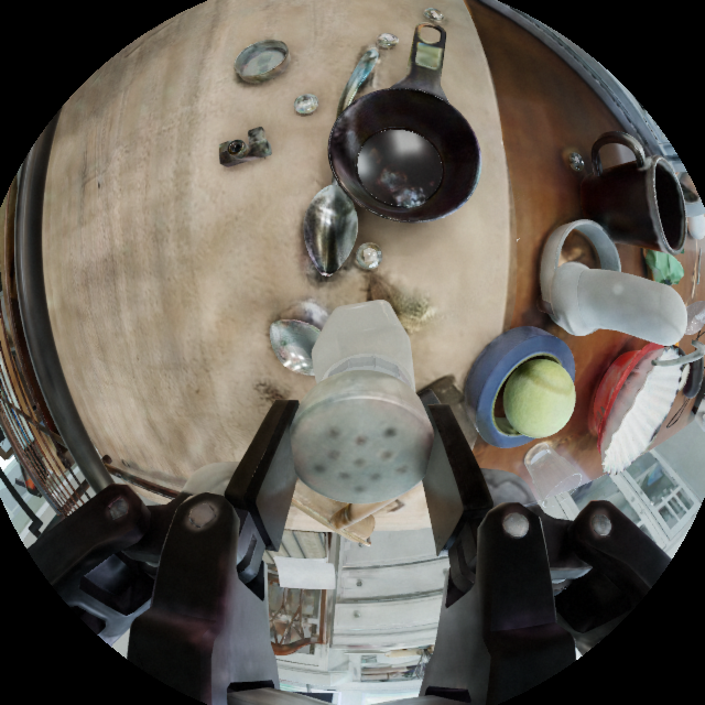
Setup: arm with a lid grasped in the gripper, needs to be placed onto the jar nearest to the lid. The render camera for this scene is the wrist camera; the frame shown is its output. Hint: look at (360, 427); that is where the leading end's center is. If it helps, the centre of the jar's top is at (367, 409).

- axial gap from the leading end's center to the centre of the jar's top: 0.015 m

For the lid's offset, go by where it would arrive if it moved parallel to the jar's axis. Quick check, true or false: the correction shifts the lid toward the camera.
False

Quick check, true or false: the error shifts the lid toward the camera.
True
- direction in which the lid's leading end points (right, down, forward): [0.03, -0.31, 0.95]

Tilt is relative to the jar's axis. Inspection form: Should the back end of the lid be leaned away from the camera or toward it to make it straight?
The back end should be leaned 3° away from the camera.

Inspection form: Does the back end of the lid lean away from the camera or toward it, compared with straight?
The back end leans 3° toward the camera.
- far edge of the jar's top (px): (367, 445)
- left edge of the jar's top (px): (319, 409)
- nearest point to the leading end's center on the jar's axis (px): (367, 433)
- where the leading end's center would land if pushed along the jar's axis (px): (360, 402)

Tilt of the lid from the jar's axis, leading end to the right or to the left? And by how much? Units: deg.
0 degrees
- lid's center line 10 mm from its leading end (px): (360, 446)
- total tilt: 3 degrees
